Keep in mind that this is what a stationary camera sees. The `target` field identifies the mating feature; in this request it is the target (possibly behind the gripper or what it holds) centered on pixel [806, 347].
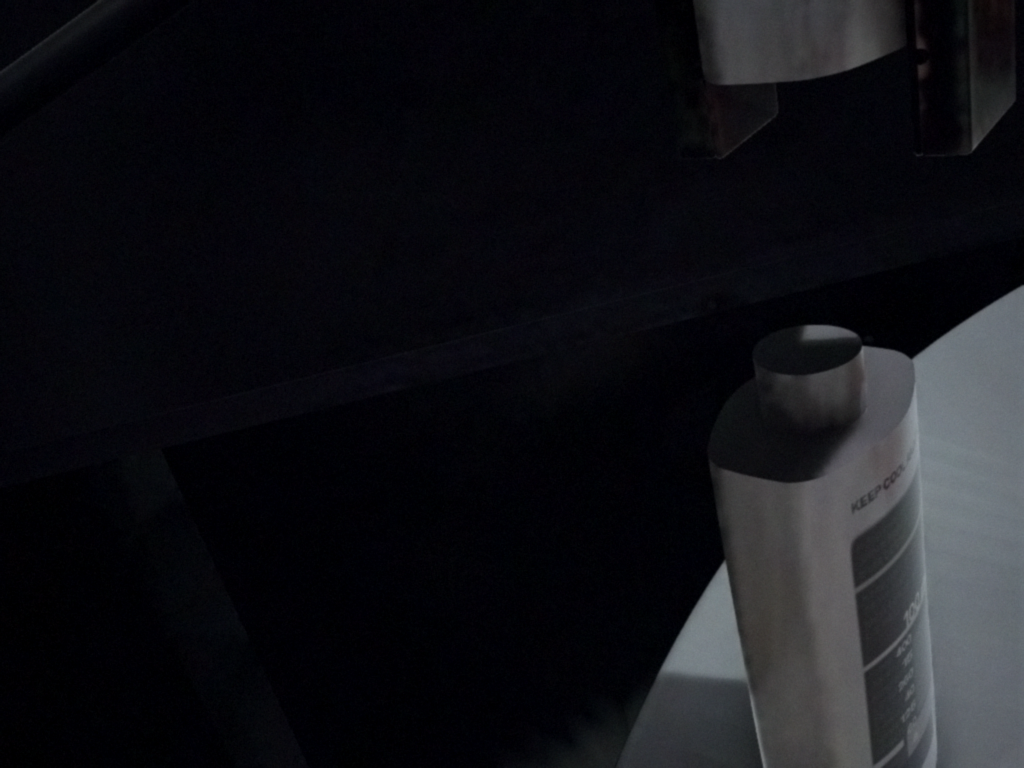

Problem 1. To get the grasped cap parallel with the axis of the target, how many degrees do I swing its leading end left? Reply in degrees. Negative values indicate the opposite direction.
0
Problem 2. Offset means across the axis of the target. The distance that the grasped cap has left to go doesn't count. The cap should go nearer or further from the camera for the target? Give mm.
Further, 2.5 mm.
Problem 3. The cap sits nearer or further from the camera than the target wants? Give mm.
Nearer, 2.5 mm.
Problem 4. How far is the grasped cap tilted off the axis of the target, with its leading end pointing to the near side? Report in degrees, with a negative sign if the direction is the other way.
0
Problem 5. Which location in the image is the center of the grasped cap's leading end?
(835, 33)
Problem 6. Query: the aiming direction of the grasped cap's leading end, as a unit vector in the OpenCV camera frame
[0.24, 0.86, 0.46]
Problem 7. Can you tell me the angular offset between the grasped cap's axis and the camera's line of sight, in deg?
78°
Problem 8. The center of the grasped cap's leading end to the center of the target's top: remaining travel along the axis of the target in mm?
51.3 mm
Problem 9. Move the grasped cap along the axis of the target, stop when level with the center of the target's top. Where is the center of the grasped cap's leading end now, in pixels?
(860, 349)
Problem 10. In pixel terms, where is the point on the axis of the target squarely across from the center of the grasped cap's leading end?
(772, 42)
